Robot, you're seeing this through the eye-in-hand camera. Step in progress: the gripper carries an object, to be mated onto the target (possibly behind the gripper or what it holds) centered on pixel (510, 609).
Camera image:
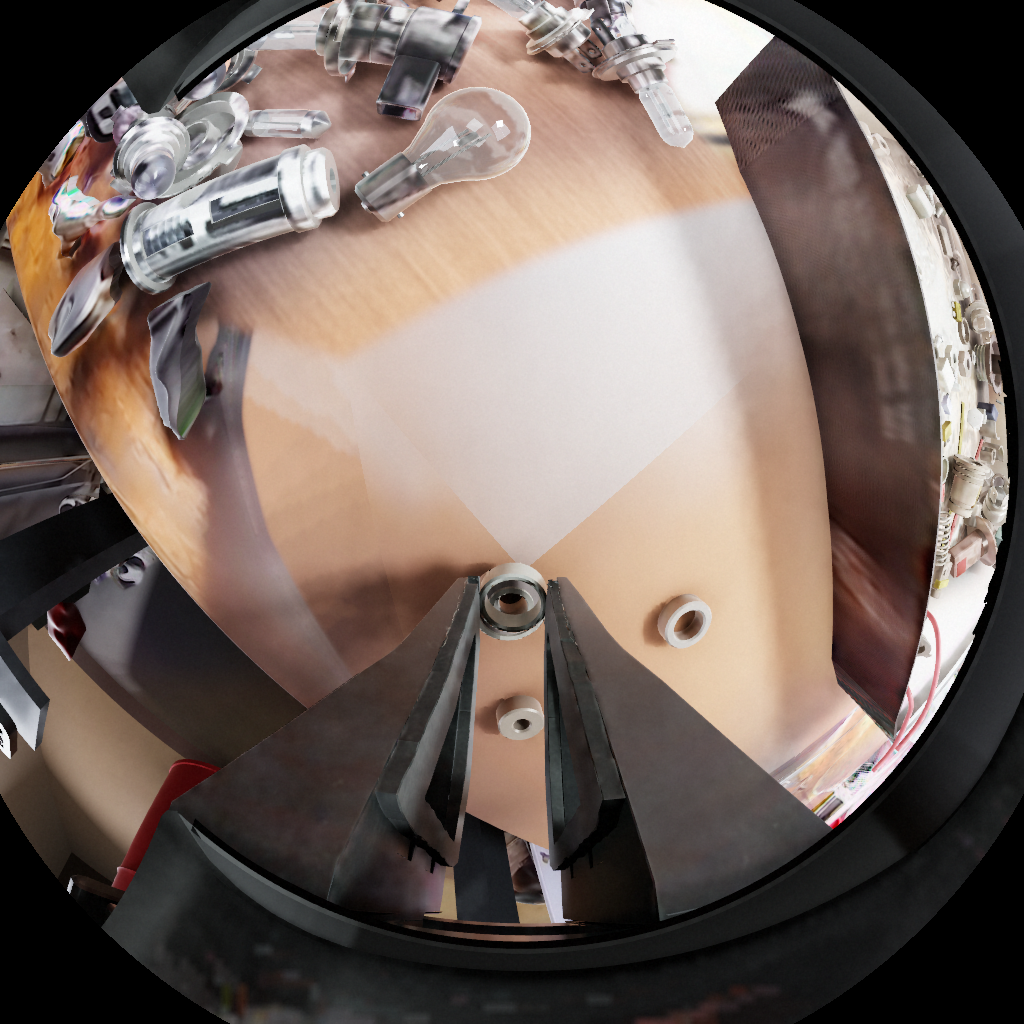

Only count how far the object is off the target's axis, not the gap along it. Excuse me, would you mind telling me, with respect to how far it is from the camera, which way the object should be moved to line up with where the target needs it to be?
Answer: Farther from the camera
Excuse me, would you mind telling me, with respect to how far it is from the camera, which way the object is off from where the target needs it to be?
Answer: Too near the camera
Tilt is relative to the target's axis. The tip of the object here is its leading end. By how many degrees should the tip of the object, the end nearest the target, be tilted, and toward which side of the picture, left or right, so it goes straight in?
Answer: 10° to the left
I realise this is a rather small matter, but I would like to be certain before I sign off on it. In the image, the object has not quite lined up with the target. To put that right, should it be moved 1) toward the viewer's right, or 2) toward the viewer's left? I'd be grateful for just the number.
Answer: 2
